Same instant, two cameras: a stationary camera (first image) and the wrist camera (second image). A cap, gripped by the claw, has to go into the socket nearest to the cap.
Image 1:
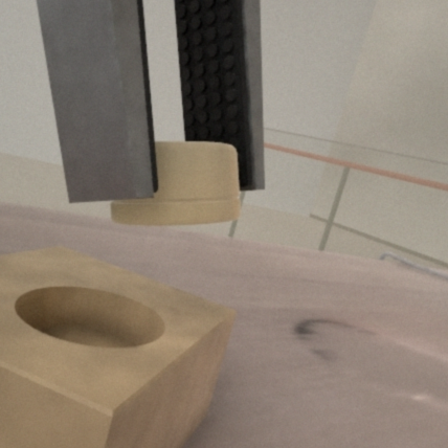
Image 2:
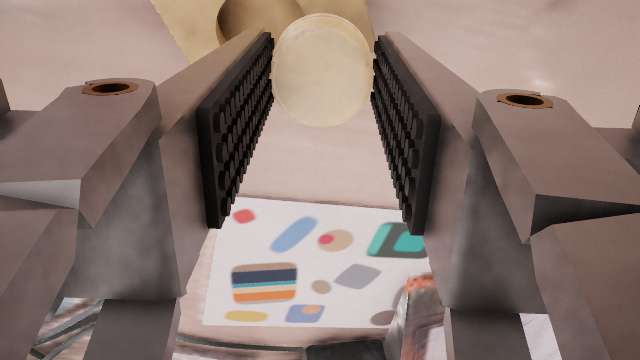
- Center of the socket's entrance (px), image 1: [94, 313]
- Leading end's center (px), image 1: [177, 219]
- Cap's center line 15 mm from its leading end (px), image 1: [174, 155]
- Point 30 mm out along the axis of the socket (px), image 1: [126, 177]
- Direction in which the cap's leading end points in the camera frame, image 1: [0.01, 0.99, 0.14]
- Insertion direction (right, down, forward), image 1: [-0.28, 0.95, 0.17]
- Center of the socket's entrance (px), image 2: [262, 31]
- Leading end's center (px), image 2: [322, 64]
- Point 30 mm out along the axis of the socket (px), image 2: [265, 79]
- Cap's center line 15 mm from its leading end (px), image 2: [321, 78]
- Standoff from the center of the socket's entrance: 22.3 mm
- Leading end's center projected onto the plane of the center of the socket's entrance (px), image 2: [313, 30]
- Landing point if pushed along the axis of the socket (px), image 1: [154, 306]
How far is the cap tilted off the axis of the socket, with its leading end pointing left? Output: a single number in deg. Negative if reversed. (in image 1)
-16
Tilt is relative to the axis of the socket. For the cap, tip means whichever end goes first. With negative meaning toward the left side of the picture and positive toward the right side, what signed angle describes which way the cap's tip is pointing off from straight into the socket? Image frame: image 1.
+16°
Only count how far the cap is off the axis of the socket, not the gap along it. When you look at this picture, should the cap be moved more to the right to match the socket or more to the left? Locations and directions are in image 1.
left
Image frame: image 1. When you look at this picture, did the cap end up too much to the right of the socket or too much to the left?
right
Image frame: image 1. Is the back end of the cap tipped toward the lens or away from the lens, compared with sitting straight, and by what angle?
Away from the lens, 5°
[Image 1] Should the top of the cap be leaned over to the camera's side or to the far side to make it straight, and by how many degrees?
To the camera's side, 5 degrees.
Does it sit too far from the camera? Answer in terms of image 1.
Yes.
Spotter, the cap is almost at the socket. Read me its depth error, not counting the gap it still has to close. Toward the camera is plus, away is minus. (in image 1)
-12.2 mm
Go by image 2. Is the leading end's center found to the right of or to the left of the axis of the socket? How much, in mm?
Right, 17.4 mm
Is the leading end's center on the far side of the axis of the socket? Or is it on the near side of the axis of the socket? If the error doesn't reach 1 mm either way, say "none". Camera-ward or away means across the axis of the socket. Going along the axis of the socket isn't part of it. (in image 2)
Far side
